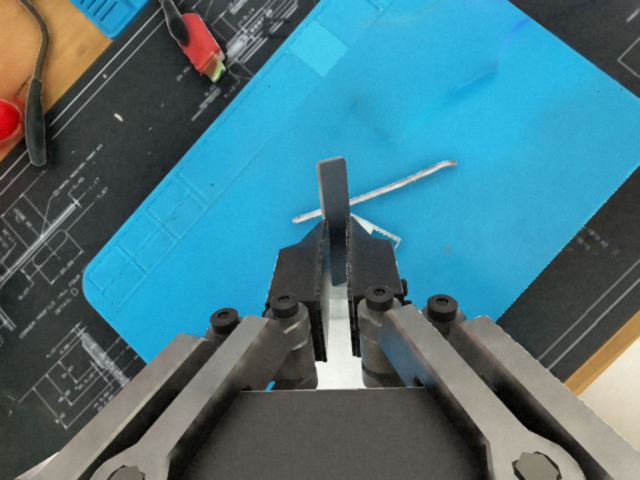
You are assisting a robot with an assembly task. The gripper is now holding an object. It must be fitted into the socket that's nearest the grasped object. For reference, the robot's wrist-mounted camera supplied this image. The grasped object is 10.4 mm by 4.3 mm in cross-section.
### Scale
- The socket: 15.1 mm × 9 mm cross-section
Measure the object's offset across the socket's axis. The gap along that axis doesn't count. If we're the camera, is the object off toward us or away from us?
away from us
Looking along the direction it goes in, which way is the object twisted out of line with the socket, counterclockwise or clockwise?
It's twisted 26° counterclockwise out of line.
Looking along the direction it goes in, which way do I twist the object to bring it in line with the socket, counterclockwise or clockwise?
Twist it 26° clockwise.
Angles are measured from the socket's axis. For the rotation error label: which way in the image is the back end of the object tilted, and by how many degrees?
Left, 3°
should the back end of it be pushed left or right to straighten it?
right
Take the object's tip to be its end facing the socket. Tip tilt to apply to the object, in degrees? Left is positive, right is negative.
+3°
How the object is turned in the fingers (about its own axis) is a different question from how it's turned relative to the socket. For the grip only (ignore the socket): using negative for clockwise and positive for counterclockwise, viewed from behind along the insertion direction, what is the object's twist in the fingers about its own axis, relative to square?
23°
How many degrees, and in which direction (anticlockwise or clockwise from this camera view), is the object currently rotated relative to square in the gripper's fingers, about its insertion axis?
23°, anticlockwise
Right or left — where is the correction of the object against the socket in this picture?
Left
